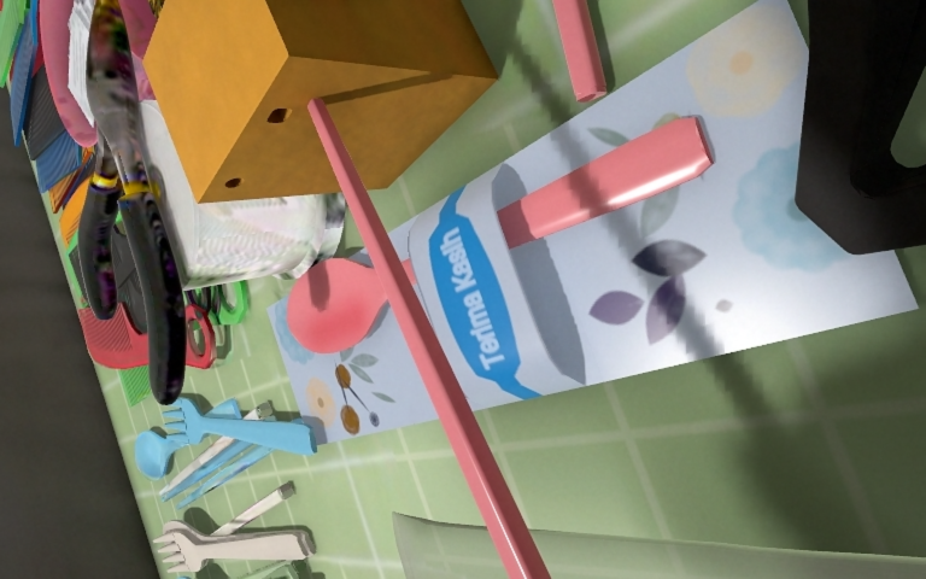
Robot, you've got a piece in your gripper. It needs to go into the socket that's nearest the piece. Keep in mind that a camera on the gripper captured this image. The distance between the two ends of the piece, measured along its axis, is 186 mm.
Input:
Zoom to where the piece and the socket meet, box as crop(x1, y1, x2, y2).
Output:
crop(200, 50, 380, 230)
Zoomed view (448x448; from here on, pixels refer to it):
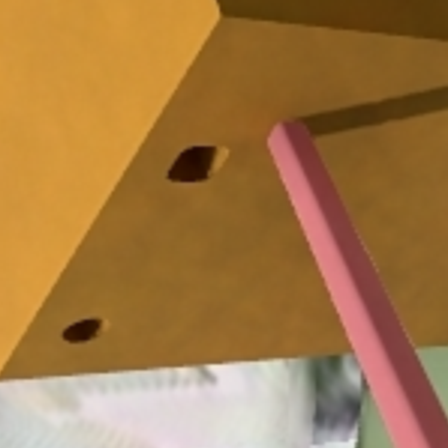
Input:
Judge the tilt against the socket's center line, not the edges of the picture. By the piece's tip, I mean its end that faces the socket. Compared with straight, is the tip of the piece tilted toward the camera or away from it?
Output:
The tip is tilted 5.9° away from the camera.
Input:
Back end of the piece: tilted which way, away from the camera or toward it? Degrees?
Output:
Toward the camera, 5.9°
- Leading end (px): (286, 133)
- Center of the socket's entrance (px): (197, 164)
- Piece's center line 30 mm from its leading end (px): (418, 421)
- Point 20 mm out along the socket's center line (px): (283, 365)
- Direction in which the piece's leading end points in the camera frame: [-0.42, -0.87, 0.26]
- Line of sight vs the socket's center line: 59.7°
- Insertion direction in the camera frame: [-0.41, -0.90, 0.16]
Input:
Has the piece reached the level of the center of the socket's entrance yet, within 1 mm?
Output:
Yes
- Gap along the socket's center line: 0.0 cm
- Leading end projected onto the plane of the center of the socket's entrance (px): (285, 131)
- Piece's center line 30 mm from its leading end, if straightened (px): (419, 435)
